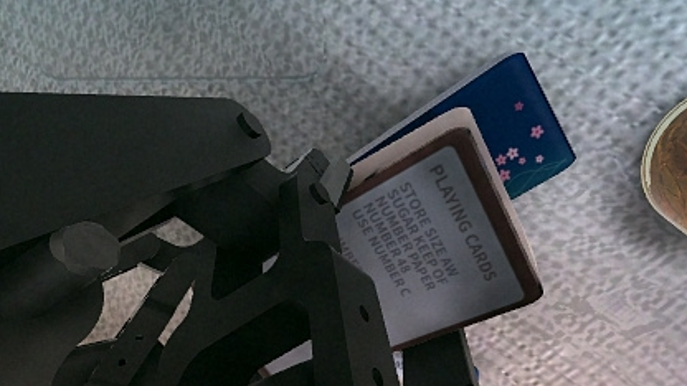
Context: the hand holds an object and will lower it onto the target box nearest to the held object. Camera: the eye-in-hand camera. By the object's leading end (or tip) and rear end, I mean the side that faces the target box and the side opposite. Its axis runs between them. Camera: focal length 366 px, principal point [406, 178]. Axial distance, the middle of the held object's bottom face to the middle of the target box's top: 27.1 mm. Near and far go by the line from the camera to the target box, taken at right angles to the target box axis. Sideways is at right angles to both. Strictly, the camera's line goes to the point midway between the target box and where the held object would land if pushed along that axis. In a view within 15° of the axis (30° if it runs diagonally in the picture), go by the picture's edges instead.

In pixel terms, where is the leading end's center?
[364, 248]
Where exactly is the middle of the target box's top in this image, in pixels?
[379, 214]
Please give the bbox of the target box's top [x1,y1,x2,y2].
[226, 59, 570, 326]
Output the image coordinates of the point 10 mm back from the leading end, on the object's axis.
[357, 264]
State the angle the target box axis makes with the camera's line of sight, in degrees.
27°
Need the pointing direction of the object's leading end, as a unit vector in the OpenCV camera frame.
[0.16, -0.41, 0.90]
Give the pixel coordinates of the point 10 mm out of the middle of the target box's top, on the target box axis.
[375, 223]
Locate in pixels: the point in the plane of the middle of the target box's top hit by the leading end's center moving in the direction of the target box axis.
[377, 218]
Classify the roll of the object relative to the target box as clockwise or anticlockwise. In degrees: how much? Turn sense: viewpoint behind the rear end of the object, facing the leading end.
clockwise, 3°
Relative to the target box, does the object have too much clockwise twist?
Yes.
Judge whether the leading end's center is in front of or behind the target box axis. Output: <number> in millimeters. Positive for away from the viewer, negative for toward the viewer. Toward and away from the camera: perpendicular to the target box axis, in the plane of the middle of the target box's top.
2.4
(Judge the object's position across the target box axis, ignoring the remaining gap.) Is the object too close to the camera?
No.
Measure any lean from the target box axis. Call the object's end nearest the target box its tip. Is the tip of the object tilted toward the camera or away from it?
toward
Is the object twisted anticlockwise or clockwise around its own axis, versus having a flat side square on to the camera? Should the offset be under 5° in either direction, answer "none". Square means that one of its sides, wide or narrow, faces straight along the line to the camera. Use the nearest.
clockwise
